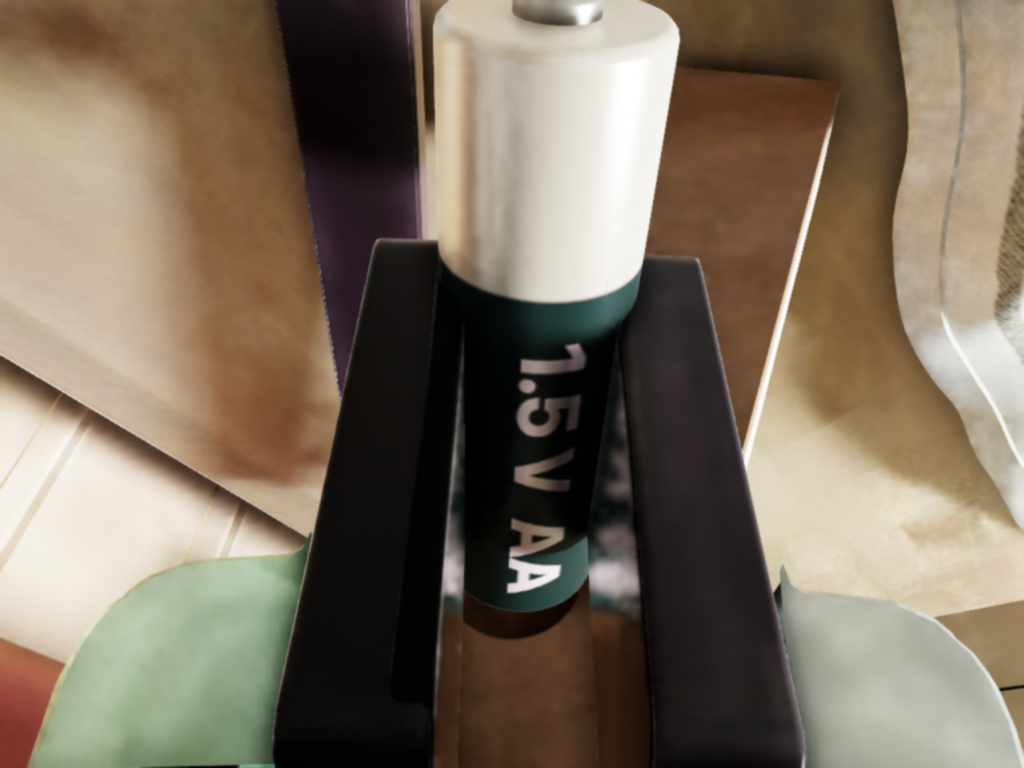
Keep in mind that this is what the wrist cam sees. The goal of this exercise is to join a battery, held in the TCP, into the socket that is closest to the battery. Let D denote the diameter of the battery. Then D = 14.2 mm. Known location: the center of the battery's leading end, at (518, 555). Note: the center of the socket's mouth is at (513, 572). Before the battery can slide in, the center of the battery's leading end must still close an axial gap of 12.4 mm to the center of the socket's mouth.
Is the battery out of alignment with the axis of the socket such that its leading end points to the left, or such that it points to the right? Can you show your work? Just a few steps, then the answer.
Leading end at (518, 555)
30 mm back along its center line: (537, 294)
If it were straight, that would be at (480, 333)
The difference has a component of 65.5 px to the right
At about 14.13 px/mm, that's 65.5 / 14.13 = 4.6 mm
Its back end leans asin(4.6 / 30) = 9° that way, so its leading end points to the left
=> left
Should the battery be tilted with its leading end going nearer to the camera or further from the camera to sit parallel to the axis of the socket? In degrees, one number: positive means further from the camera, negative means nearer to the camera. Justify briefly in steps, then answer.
If it were straight, the battery would be seen about 30° from end-on
It's seen about 38° from end-on
Its back end leans 38 - 30 = 8° further from the camera, so its leading end points nearer to the camera
=> 8
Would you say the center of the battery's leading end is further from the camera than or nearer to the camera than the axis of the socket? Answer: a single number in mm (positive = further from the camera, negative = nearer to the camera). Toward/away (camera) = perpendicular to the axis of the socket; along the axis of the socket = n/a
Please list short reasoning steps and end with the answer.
Leading end at (518, 555), socket at (513, 572)
Gap along the axis ≈ 12.4 mm
Pushed straight in, it lands at (528, 614)
Its miss has a component of 43.3 px nearer to the camera
Scale that way ≈ 8.26 px/mm
Offset = 43.3 / 8.26 = 5.2 mm
=> -5.2
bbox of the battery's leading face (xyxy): [445, 500, 591, 619]
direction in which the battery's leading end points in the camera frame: [-0.04, 0.77, 0.63]
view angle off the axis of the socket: 29°
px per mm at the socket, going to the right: 8.9
